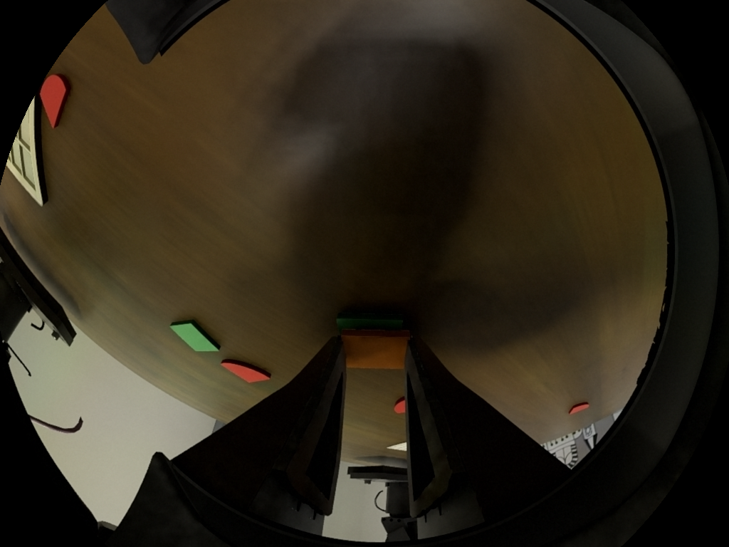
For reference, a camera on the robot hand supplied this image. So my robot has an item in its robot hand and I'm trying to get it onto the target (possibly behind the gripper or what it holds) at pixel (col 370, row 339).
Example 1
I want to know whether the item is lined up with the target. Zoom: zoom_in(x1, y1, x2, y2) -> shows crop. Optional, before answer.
zoom_in(310, 230, 460, 380)
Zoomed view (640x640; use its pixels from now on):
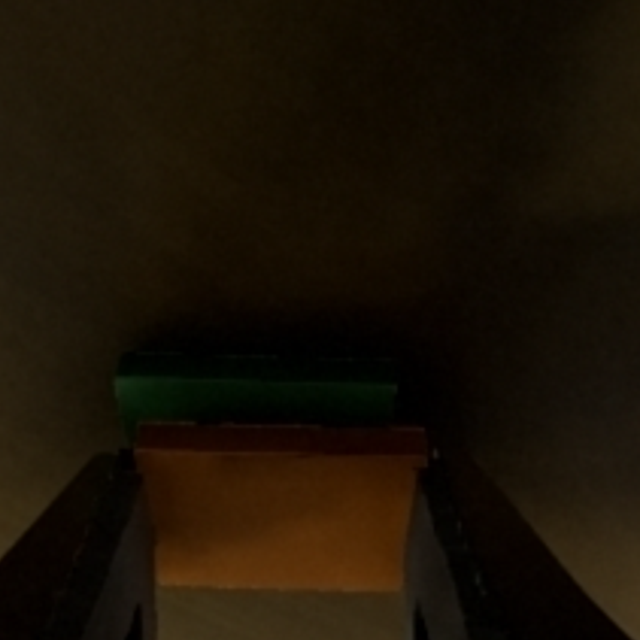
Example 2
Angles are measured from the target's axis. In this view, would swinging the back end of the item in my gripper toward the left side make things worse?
No
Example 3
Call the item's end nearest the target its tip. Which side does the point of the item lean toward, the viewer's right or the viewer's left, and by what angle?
The viewer's left, 2°
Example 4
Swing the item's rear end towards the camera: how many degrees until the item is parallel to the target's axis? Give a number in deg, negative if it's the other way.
1
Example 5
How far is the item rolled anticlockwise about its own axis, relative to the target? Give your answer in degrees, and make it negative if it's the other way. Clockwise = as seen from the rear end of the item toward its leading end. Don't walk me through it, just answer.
-1
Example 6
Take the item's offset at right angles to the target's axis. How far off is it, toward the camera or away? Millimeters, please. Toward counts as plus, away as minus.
-1 mm
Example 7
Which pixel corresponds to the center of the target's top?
(257, 464)
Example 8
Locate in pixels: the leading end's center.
(280, 499)
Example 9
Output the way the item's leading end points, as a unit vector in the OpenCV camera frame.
[0.06, -0.67, 0.74]
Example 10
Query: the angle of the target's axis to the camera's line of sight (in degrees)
56°
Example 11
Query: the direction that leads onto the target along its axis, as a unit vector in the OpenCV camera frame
[0.08, -0.65, 0.75]
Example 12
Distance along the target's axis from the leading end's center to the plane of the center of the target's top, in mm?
3 mm
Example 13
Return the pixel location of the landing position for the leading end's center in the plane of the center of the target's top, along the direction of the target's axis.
(282, 471)
